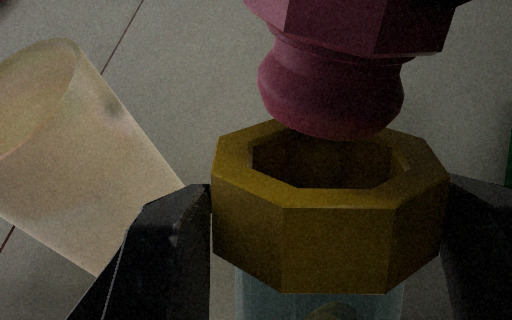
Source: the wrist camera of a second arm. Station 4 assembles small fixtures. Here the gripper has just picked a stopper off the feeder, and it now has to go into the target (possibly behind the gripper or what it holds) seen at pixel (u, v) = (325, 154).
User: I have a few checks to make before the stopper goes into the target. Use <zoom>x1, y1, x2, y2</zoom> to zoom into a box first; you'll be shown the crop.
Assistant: <zoom>170, 0, 460, 290</zoom>
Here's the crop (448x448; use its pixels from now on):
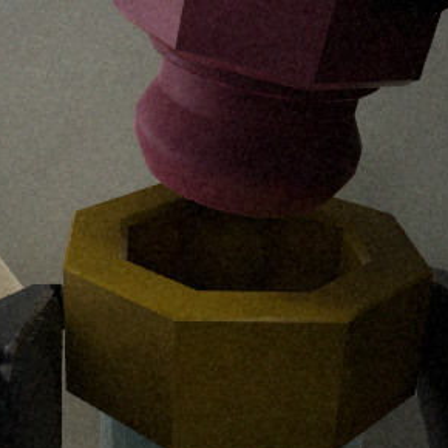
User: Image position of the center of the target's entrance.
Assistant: [240, 238]
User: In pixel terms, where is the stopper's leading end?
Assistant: [237, 172]
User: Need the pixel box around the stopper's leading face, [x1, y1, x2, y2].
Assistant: [137, 129, 336, 223]
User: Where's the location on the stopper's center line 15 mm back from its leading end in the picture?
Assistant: [272, 24]
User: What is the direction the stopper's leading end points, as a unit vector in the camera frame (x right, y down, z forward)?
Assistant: [-0.15, 0.85, 0.50]
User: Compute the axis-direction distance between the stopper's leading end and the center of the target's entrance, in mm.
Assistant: 7.1 mm
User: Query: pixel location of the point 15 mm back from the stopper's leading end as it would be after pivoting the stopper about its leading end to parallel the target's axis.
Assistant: [245, 17]
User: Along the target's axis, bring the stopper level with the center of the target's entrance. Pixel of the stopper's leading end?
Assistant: [233, 238]
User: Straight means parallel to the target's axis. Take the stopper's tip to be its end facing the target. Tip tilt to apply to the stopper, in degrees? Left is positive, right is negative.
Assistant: -9°
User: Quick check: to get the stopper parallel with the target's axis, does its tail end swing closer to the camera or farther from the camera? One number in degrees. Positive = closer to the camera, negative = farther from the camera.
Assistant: -6
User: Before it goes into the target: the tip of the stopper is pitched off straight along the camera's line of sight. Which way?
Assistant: Away from the lens
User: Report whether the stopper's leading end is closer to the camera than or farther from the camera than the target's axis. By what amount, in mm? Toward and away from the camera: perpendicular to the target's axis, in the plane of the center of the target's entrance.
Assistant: Closer, 0.2 mm
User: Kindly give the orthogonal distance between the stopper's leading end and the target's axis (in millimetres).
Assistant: 0.8 mm
